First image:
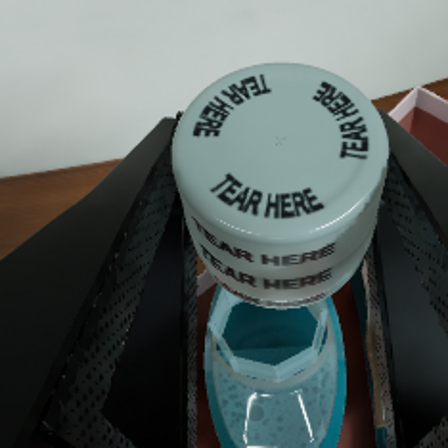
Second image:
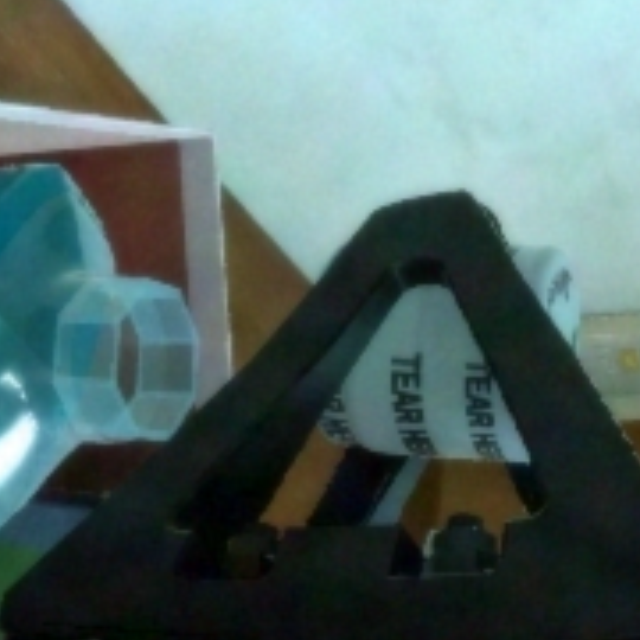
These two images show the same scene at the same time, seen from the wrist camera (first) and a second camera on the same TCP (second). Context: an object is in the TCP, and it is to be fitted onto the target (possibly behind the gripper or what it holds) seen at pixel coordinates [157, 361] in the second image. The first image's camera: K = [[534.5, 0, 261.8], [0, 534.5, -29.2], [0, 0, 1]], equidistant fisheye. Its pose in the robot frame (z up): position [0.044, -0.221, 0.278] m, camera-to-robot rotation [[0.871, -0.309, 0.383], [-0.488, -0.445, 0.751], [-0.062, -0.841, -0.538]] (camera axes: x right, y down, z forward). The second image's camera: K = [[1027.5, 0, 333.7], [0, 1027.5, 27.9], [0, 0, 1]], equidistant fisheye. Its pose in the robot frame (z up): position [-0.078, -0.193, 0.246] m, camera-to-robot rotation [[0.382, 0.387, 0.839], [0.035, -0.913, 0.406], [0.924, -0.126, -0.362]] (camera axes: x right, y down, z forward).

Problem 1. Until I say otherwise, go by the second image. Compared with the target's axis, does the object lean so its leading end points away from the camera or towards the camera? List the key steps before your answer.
Leading end at [346, 340]
20 mm back along its center line: [473, 350]
If it were straight, that would be at [475, 336]
The difference has a component of 1.6 px towards the camera
At about 1.78 px/mm, that's 1.6 / 1.78 = 0.9 mm
Its rear end leans asin(0.9 / 20) = 3° that way, so its leading end points away from the camera
Final answer: away
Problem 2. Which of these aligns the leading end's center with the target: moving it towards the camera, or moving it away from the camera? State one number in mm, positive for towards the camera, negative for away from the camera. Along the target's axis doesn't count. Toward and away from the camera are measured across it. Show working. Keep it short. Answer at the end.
The second image: leading end at [346, 340], target at [157, 361]
The first image: leading end at [282, 231], target at [268, 318]
Let g be the gap along the axis, d the offset away from the second image's camera, and s the offset downward in the second image
s ≈ -3.5 mm
In the second image it looks 28.2 mm out along the axis: 0.85 g + 0.53 d + 0.01 s = 28.2
In the first image it looks 5.2 mm across the axis (right is positive): 0.88 d + 0.47 s = 5.2
Solving: g = 28.4 mm, d = 7.8 mm
Final answer: 7.8
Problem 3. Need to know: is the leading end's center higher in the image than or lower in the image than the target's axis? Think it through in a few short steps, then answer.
Leading end at [346, 340], target at [157, 361]
Gap along the axis ≈ 28.5 mm
Pushed straight on, it lands at [183, 340]
Its miss has a component of 21.8 px up in the image
Scale that way ≈ 6.2 px/mm
Offset = 21.8 / 6.2 = 3.5 mm
Final answer: higher
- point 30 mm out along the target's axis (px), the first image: [259, 262]
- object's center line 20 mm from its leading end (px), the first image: [281, 182]
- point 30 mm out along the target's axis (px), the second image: [336, 364]
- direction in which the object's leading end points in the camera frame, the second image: [-0.90, 0.05, 0.43]
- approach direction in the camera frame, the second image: [-0.92, 0.13, 0.36]
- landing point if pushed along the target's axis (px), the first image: [286, 289]
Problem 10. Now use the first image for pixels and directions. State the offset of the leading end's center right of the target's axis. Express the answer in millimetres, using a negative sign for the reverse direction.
4.8
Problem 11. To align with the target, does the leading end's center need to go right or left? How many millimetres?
4.8 mm left
